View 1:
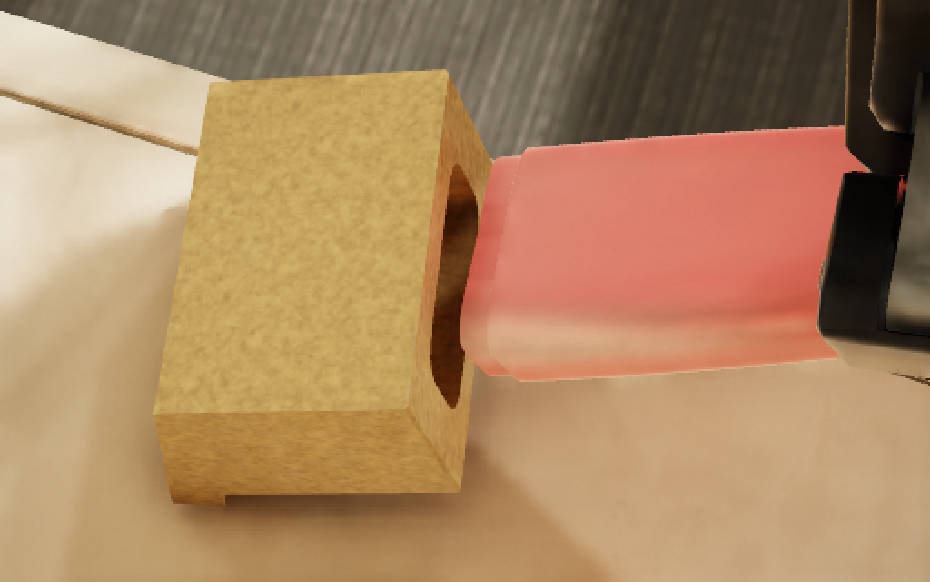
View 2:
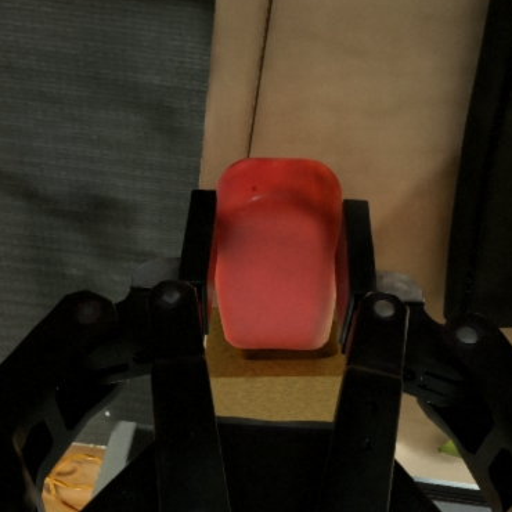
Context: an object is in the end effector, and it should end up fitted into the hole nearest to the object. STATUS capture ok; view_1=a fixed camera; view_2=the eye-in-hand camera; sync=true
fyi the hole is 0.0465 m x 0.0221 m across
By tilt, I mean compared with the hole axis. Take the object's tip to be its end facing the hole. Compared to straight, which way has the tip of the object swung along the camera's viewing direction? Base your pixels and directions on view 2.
Away from the camera

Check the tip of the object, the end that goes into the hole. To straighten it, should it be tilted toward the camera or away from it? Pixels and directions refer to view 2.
Toward the camera

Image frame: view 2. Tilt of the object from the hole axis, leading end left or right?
left

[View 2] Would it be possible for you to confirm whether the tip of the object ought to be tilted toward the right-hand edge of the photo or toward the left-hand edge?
It ought to be tilted toward the right-hand edge.

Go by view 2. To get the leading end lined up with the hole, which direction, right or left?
right

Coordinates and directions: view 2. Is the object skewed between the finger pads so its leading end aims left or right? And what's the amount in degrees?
3° right
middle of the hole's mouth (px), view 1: [455, 285]
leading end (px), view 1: [494, 266]
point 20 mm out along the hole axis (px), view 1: [556, 282]
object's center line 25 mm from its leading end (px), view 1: [613, 257]
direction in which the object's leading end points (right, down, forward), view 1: [-0.88, 0.06, 0.48]
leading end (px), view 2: [276, 329]
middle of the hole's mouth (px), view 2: [286, 338]
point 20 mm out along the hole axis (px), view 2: [283, 313]
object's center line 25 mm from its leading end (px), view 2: [276, 308]
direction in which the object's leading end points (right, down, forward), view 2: [0.03, 0.39, 0.92]
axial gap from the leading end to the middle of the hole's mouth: 7.6 mm
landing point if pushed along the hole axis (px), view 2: [278, 339]
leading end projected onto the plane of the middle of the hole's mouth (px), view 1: [456, 267]

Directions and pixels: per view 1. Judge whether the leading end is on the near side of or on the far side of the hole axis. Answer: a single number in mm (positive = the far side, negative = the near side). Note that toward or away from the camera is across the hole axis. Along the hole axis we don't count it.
1.5

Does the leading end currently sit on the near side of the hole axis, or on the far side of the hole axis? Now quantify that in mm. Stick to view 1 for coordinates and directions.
1.5 mm to the far side
